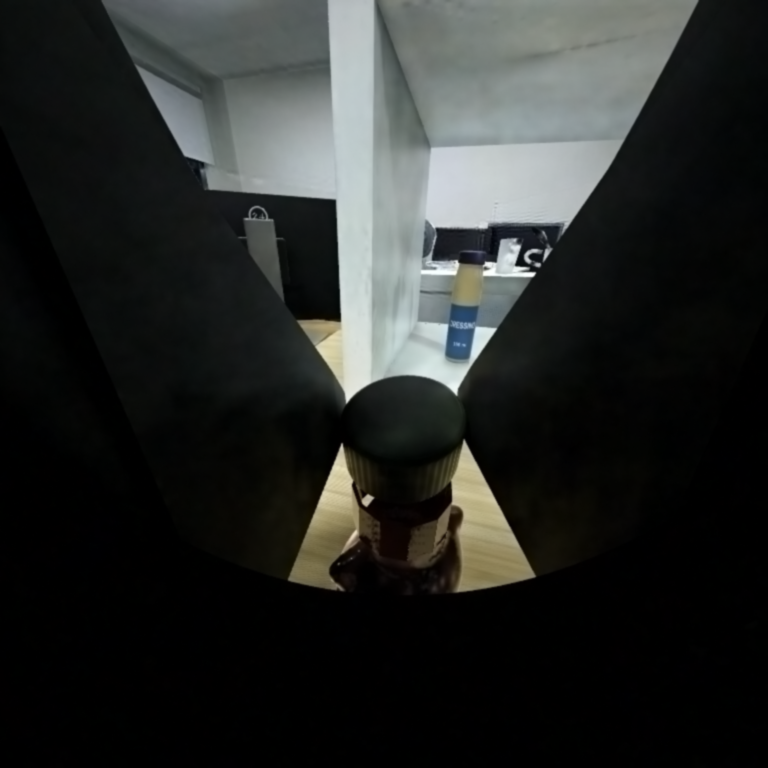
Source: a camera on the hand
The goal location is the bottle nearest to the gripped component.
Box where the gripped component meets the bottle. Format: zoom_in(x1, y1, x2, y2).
zoom_in(260, 350, 470, 560)
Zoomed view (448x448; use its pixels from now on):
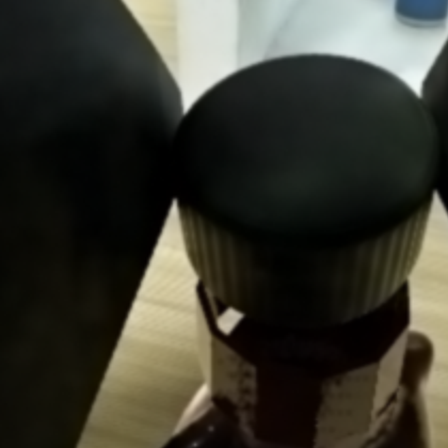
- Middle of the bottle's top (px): (303, 283)
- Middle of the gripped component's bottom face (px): (302, 213)
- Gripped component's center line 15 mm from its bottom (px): (301, 152)
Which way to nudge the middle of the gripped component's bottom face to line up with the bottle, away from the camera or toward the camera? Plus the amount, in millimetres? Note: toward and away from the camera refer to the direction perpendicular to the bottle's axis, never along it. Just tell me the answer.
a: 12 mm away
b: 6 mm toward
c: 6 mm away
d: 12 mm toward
b
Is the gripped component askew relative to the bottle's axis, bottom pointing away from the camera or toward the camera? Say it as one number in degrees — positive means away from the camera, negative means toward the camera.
+16
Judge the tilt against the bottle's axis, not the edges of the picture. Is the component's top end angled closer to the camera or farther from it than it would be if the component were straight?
It's angled closer to the camera.
